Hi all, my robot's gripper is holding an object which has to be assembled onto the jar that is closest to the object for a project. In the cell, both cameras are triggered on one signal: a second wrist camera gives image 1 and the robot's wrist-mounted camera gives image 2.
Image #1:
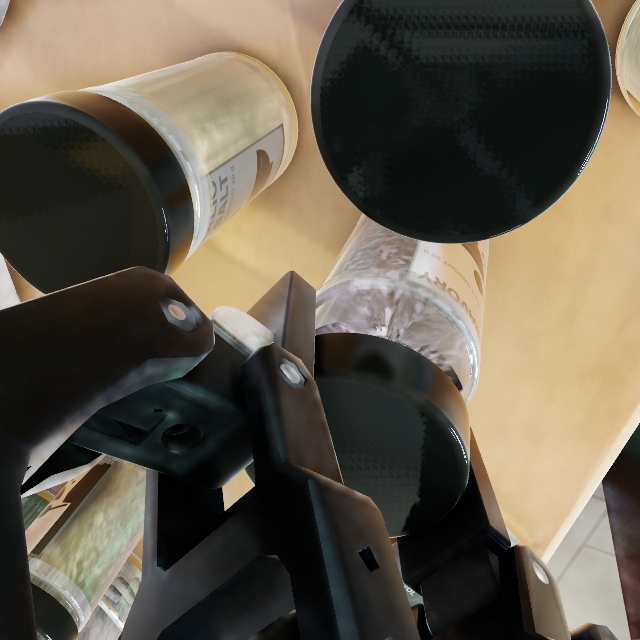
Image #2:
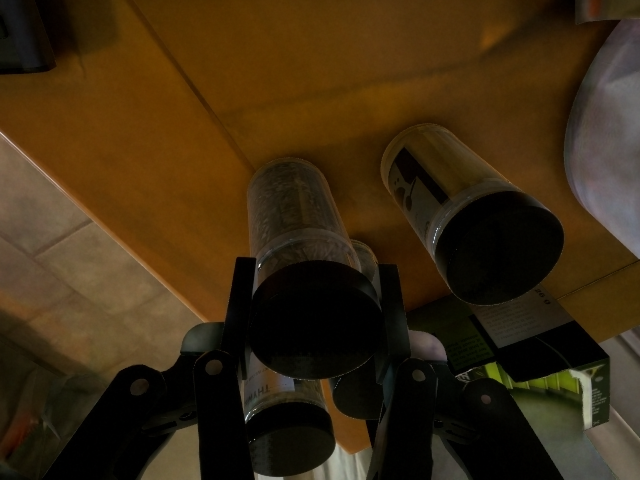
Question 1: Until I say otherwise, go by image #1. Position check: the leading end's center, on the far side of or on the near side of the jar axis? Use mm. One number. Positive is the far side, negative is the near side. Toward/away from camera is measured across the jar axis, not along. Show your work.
Image #1: leading end at (357, 421), jar at (380, 366)
Image #2: leading end at (314, 311), jar at (307, 283)
Let g be the gap along the axis, d the offset away from image #1's camera, and s the offset to the right in image #1
s ≈ -1.0 mm
In image #1 it looks 12.3 mm out along the axis: 0.58 g + 0.81 d + 0.01 s = 12.3
In image #2 it looks 10.0 mm out along the axis: 0.65 g - 0.72 d + 0.24 s = 10.0
Solving: g = 18.2 mm, d = 2.2 mm
Answer: 2.2
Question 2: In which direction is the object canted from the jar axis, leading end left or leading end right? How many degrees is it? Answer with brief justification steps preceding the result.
Leading end at (357, 421)
10 mm back along its center line: (349, 457)
If it were straight, that would be at (346, 454)
The difference has a component of 3.6 px right
At about 5.24 px/mm, that's 3.6 / 5.24 = 0.7 mm
Its back end leans asin(0.7 / 10) = 4° that way, so its leading end points left
Answer: left, 4 deg
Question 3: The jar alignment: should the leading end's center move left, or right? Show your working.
Leading end at (357, 421), jar at (380, 366)
Gap along the axis ≈ 18.0 mm
Pushed straight on, it lands at (374, 372)
Its miss has a component of 4.5 px left
Scale that way ≈ 4.37 px/mm
Offset = 4.5 / 4.37 = 1.0 mm
Answer: right
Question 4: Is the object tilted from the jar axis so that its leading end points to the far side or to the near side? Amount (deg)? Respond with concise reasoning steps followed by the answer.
Leading end at (357, 421)
10 mm back along its center line: (349, 457)
If it were straight, that would be at (346, 454)
The difference has a component of 1.9 px to the far side
At about 3.77 px/mm, that's 1.9 / 3.77 = 0.5 mm
Its back end leans asin(0.5 / 10) = 3° that way, so its leading end points to the near side
Answer: near side, 3 deg
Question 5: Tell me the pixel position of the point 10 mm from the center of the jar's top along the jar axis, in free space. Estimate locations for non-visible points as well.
(372, 392)
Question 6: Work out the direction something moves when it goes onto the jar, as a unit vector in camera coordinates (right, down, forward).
[0.27, -0.49, 0.83]
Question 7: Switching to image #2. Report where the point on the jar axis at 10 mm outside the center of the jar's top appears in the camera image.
(311, 300)
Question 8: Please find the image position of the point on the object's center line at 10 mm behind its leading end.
(316, 332)
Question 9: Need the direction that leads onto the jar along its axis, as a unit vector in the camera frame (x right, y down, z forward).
[-0.17, -0.56, 0.81]
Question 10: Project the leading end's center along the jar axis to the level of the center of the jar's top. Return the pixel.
(307, 278)
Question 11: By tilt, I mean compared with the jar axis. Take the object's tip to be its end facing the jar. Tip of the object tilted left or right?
Right
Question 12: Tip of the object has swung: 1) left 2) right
2
